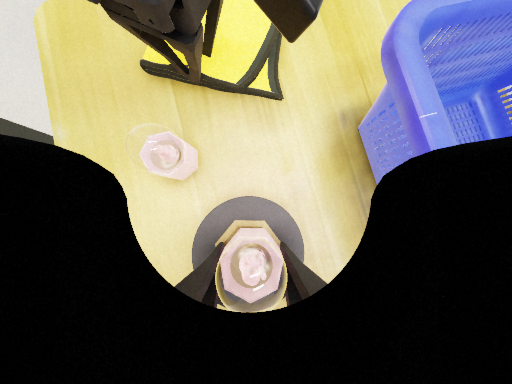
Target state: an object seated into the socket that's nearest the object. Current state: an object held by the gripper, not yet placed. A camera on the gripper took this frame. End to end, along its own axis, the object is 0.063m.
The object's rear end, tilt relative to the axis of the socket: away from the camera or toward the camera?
Toward
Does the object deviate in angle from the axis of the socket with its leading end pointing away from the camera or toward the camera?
Away
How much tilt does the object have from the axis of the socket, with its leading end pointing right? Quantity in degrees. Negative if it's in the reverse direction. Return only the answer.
1
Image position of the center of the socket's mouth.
(249, 252)
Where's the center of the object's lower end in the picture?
(252, 254)
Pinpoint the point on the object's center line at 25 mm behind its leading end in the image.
(252, 263)
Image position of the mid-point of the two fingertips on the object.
(252, 246)
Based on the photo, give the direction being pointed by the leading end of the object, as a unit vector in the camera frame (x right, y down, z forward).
[-0.03, 0.15, 0.99]
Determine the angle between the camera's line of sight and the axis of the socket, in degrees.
17
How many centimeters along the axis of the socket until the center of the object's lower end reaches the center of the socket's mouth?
Can't tell exactly from this far: probably 0.00 to 0.90 cm. A closer look would settle it.
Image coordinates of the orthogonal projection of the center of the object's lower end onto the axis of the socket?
(249, 253)
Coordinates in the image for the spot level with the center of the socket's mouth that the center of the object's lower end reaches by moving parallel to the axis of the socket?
(251, 252)
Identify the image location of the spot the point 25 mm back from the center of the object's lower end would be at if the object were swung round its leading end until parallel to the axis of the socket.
(252, 265)
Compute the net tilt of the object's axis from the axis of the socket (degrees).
4
